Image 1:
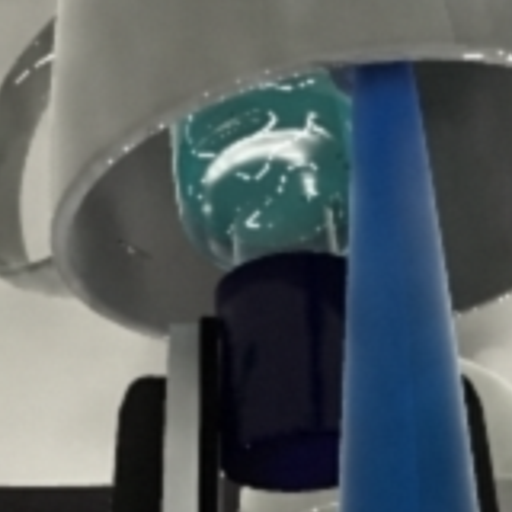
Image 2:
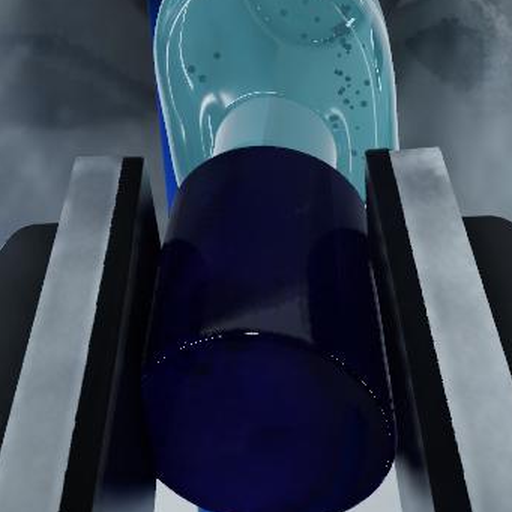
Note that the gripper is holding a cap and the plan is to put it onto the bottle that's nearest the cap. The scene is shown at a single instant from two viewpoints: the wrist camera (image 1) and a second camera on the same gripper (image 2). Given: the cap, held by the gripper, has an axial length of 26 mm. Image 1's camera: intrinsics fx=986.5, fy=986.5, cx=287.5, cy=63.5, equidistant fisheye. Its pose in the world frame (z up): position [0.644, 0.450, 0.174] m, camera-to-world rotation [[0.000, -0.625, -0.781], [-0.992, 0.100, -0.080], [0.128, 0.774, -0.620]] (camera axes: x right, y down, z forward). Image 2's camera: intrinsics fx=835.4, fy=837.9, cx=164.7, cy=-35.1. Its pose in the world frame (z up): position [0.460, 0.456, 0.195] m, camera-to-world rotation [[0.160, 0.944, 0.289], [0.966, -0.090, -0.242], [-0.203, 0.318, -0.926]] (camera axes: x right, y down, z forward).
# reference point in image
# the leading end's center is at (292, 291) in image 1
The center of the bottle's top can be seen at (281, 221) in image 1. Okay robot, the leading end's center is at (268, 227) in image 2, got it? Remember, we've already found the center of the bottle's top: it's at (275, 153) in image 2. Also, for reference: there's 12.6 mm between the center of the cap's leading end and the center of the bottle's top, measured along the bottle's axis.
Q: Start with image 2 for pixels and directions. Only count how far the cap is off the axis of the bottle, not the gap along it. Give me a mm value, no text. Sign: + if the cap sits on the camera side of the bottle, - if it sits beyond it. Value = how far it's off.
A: -1.9
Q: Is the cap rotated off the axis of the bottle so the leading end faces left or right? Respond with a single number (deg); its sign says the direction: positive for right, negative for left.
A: -4
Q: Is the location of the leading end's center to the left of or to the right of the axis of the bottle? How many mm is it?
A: 0.5 mm right
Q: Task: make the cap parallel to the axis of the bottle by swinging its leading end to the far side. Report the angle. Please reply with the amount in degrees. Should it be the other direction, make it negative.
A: 4
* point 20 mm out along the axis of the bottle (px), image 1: (299, 344)
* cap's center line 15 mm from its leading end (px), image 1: (302, 387)
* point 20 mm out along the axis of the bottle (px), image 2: (260, 254)
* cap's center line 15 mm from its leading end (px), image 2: (263, 331)
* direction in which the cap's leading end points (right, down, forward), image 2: [0.15, -0.39, 0.91]
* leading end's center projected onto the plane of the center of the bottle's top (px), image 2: (277, 166)
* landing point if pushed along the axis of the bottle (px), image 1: (281, 215)
